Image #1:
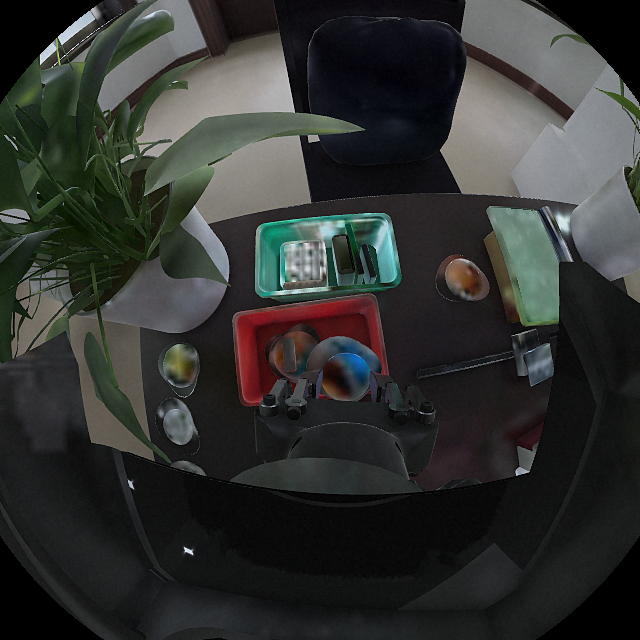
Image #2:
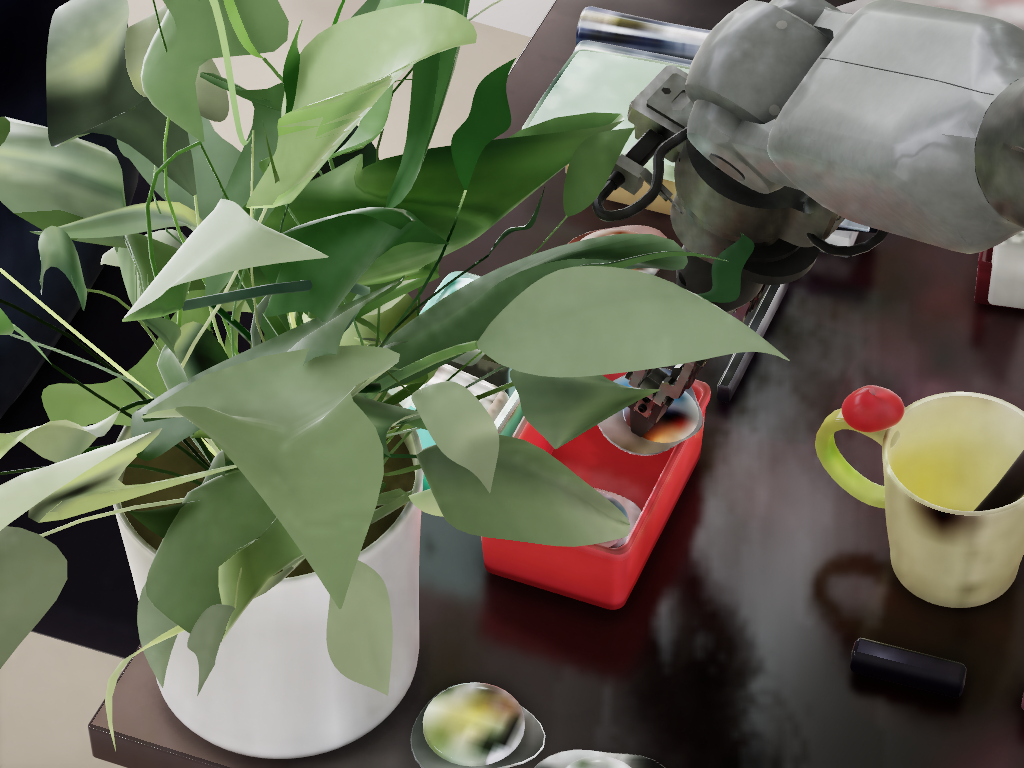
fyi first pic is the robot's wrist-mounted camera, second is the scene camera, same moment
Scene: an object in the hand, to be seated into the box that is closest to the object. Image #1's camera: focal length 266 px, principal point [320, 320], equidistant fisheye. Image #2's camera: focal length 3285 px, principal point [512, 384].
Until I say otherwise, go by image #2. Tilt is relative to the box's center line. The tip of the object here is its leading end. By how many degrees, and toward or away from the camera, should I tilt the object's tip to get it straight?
4.6 degrees, toward the camera.
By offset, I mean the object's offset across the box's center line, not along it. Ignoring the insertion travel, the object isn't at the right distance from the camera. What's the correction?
Bring it closer to the camera.
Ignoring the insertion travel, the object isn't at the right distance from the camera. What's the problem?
It's too far from the camera.
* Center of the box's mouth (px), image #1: [307, 350]
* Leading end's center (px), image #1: [343, 369]
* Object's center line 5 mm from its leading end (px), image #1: [343, 370]
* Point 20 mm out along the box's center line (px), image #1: [304, 349]
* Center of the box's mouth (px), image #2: [594, 445]
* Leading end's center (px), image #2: [648, 411]
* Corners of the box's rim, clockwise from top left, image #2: [568, 346], [707, 386], [621, 550], [477, 507]
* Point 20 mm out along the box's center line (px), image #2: [594, 422]
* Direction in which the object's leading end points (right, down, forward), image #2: [-0.09, 0.63, 0.77]
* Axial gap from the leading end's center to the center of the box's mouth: 6.9 mm
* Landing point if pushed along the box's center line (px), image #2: [648, 419]
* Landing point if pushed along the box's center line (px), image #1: [343, 369]
